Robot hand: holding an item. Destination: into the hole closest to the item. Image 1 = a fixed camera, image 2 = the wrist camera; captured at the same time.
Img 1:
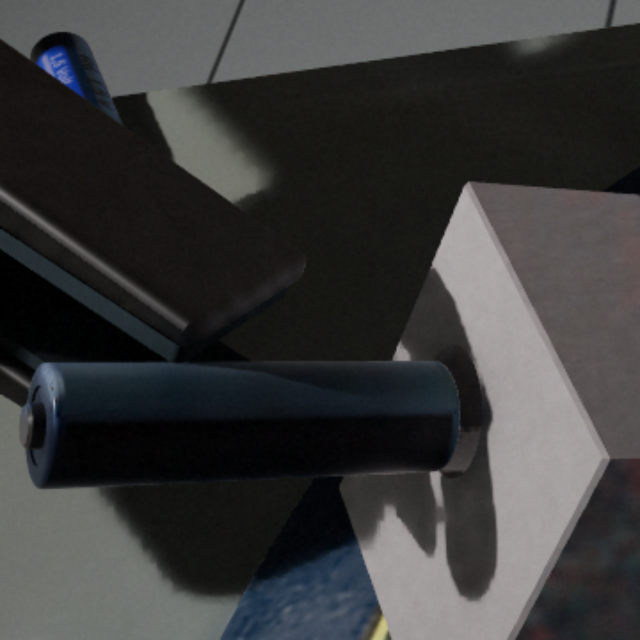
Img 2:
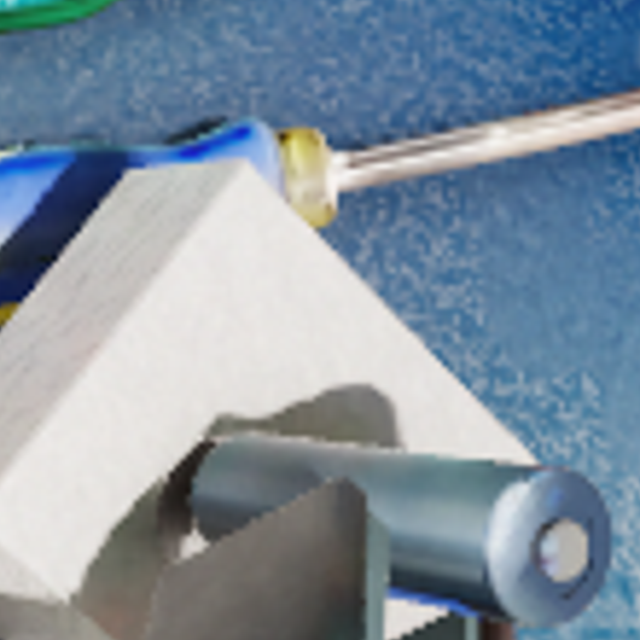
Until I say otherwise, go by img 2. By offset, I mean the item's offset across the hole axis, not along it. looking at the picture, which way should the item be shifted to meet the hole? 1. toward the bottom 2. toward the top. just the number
1
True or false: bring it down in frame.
True
